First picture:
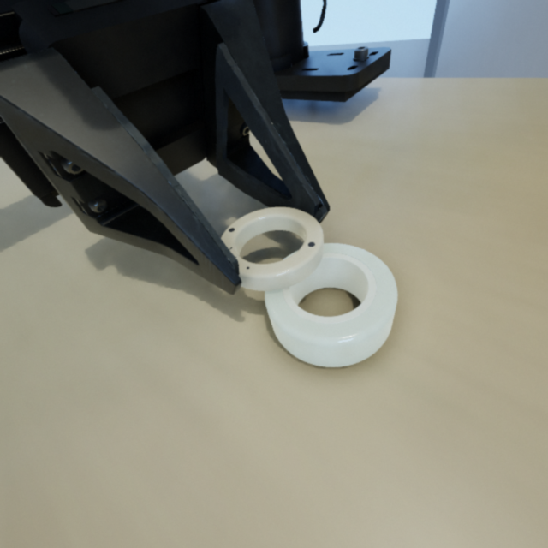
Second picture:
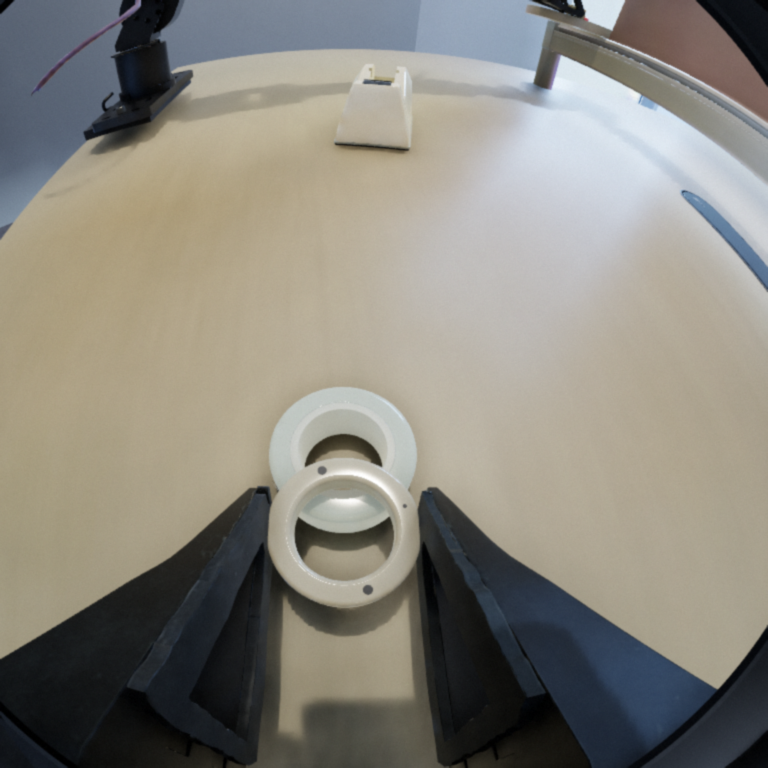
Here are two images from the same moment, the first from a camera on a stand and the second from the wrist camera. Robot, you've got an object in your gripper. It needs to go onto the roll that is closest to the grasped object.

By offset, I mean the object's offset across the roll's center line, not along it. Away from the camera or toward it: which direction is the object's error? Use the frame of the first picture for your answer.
Away from the camera.
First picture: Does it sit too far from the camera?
Yes.
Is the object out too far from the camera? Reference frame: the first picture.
Yes
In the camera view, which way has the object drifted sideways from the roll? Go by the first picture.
To the left
